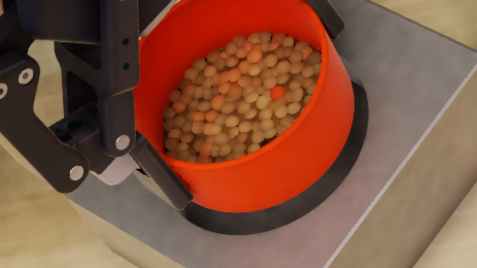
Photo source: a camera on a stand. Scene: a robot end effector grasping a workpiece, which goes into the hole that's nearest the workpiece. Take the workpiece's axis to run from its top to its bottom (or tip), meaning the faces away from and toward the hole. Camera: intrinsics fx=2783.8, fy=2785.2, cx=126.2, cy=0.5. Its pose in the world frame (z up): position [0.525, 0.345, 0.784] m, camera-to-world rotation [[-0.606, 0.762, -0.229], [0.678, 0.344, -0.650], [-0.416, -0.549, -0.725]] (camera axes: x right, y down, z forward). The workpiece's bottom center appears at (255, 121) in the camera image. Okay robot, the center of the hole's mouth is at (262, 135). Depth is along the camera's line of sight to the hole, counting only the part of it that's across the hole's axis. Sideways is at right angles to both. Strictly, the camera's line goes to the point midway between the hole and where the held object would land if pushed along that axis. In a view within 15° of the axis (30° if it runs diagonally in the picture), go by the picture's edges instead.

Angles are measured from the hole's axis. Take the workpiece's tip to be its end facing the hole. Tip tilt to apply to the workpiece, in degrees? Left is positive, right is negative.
-2°

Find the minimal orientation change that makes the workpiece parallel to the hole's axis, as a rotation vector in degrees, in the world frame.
[4, 1, 0]

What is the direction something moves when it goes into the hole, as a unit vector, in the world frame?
[0.00, 0.00, -1.00]

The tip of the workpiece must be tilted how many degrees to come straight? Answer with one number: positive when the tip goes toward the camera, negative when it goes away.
+3°

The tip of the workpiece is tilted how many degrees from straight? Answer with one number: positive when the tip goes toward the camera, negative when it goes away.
-3°

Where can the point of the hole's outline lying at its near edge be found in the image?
(315, 208)

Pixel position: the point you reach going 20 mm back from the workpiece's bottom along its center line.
(236, 92)

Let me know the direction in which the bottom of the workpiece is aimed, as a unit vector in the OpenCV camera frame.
[0.36, 0.53, 0.76]

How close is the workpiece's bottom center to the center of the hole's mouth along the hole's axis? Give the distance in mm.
6.2 mm

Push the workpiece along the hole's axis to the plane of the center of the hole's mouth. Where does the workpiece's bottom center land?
(262, 130)
